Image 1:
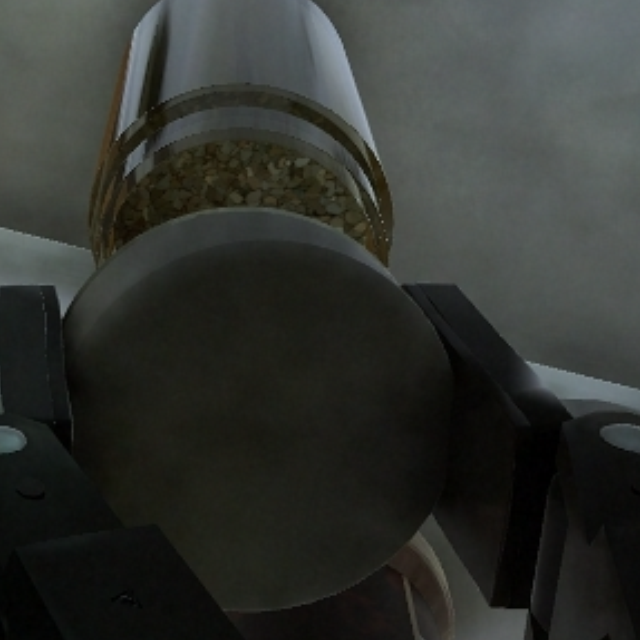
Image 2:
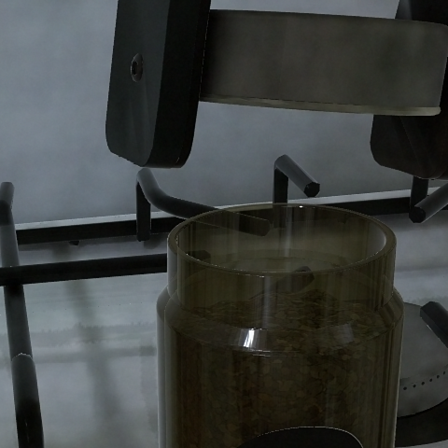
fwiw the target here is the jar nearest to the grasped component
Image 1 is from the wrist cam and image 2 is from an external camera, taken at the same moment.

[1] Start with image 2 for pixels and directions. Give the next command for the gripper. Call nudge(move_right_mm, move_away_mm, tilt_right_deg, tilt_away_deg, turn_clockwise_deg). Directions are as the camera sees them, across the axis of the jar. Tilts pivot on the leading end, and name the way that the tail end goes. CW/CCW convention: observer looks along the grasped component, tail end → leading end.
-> nudge(-1.7, 4.6, -6, -11, 0)

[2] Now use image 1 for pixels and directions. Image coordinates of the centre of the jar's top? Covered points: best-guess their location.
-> (238, 264)

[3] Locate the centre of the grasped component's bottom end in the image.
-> (234, 386)

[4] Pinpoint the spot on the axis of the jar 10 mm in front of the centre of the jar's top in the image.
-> (239, 297)

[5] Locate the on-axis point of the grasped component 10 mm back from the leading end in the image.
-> (251, 421)

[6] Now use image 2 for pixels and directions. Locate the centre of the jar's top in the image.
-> (279, 235)

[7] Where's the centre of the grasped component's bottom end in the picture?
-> (293, 103)

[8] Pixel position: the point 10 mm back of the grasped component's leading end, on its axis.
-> (301, 40)

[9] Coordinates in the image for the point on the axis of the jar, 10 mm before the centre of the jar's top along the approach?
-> (280, 181)

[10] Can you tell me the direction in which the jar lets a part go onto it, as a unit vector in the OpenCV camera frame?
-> [0.09, 0.91, 0.41]

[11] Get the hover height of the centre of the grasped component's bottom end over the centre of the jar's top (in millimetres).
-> 24

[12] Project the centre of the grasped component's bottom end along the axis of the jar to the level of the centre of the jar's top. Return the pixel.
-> (288, 244)

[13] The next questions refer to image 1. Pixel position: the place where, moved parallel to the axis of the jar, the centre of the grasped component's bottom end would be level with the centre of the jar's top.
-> (232, 295)

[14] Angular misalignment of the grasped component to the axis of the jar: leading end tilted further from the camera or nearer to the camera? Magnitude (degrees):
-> 6° further

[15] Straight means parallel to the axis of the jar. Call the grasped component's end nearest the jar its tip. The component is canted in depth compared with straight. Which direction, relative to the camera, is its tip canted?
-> Away from the camera
